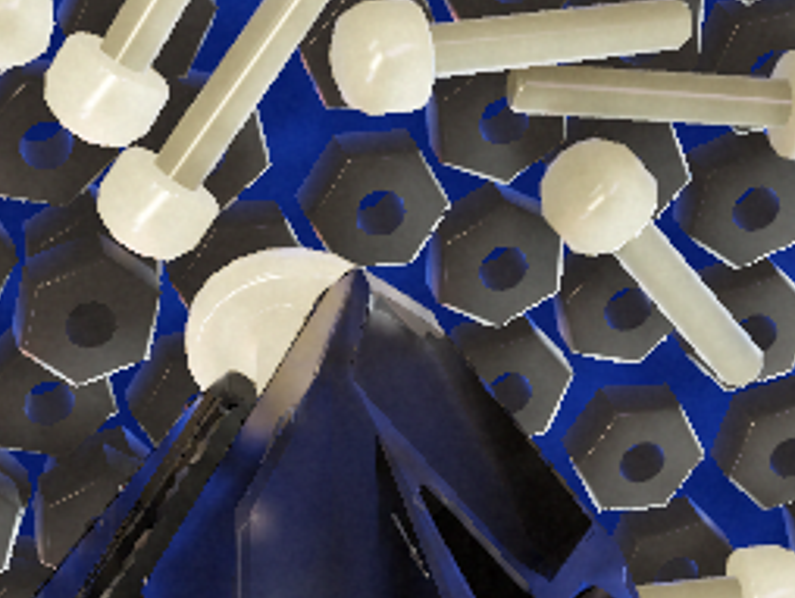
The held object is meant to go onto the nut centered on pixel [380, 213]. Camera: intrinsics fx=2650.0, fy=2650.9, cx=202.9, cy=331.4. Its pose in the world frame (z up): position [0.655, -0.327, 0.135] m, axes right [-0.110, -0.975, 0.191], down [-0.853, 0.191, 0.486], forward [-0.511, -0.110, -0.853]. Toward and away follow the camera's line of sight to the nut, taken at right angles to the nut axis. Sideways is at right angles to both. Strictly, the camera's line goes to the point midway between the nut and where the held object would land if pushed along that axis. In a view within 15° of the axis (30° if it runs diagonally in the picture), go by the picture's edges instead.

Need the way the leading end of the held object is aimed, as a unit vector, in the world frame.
[0.15, -0.24, -0.96]

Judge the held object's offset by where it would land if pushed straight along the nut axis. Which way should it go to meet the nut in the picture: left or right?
Right

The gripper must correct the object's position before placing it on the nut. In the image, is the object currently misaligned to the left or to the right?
To the left

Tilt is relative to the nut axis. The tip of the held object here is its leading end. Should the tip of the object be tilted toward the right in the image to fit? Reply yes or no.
no

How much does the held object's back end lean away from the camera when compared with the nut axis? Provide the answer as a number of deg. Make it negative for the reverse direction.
+3.8

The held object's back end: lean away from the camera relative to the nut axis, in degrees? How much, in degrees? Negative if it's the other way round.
+3.8

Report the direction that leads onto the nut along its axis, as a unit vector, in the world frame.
[0.00, 0.00, -1.00]

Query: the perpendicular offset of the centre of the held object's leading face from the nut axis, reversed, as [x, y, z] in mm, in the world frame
[2.2, -7.0, 0.0]

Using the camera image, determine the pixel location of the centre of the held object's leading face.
[292, 331]

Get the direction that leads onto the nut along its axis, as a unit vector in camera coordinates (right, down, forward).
[-0.19, -0.49, 0.85]

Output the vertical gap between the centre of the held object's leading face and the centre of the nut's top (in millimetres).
7.2

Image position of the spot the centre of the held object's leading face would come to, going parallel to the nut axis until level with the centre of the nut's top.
[264, 269]

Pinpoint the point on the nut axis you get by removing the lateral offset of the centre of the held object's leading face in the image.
[413, 271]
